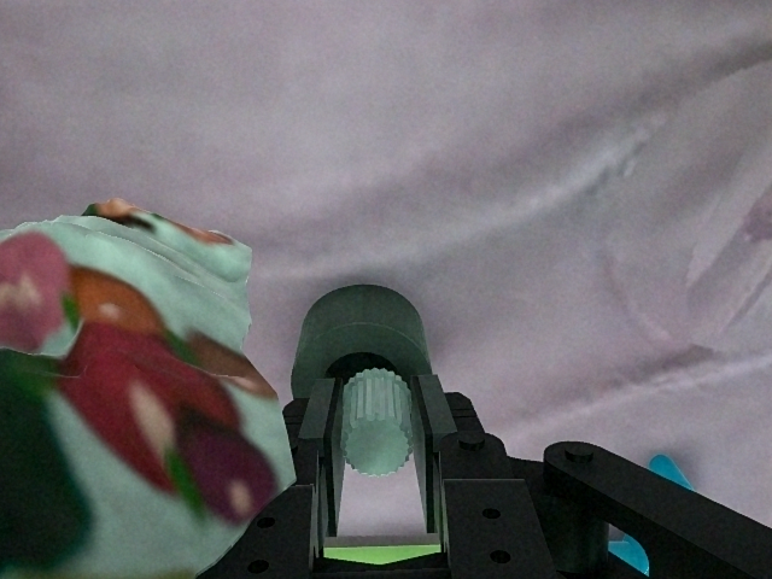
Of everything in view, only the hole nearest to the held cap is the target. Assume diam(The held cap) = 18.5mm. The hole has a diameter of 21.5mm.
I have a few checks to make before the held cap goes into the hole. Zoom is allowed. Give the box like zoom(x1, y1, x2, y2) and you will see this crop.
zoom(280, 290, 460, 470)
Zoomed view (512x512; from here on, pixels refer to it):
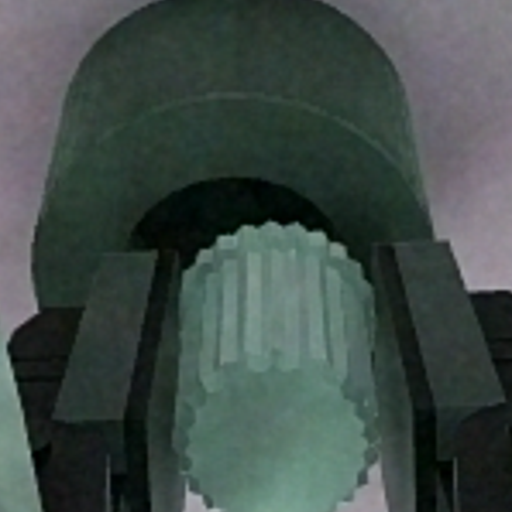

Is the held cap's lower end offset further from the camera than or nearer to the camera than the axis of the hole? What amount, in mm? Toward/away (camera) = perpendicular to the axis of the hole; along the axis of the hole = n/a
further, 0.1 mm

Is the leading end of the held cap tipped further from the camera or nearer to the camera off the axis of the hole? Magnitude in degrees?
further, 7.9°

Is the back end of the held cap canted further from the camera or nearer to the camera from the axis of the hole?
nearer
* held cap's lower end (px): (274, 313)
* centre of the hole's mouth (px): (234, 275)
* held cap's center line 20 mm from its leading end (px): (276, 426)
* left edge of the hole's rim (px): (120, 276)
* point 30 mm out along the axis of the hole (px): (231, 484)
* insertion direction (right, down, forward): [-0.03, -0.41, 0.91]
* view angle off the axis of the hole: 33.2°
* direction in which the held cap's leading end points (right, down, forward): [-0.02, -0.28, 0.96]
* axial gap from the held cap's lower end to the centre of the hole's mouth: 6.3 mm
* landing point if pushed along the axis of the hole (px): (273, 275)
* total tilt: 7.9°
